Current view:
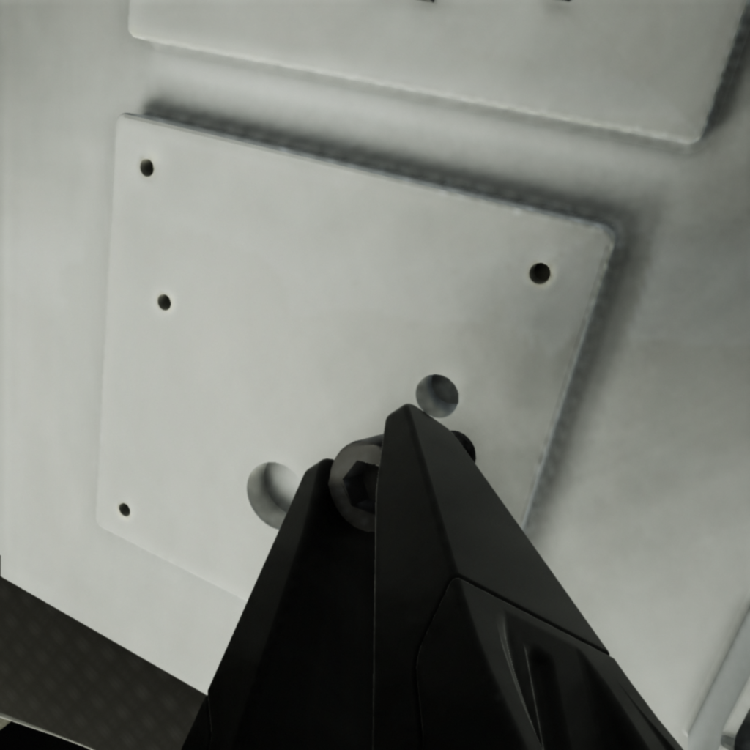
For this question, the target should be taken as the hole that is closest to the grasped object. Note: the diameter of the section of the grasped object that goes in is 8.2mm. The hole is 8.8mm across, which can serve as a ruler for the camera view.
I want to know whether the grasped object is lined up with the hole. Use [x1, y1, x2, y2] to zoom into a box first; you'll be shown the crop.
[380, 320, 610, 550]
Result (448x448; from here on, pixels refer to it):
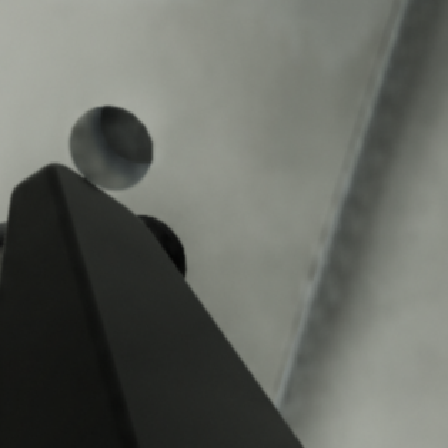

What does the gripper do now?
Tilt the grasped object's rear end 8.5° to the right and 9.9° toward the bottom of the picture, pivoting on its leading end. Shift the grasped object 10 mm to the left and 4 mm toward the top of the picture. Then guide it straight in.
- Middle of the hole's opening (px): (110, 148)
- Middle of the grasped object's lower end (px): (144, 260)
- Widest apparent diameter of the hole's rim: 87 px
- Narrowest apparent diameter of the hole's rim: 77 px
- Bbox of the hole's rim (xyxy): [70, 106, 151, 189]
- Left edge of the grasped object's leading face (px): (102, 251)
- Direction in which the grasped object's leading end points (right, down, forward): [0.54, -0.07, 0.84]
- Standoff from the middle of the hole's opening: 18 mm
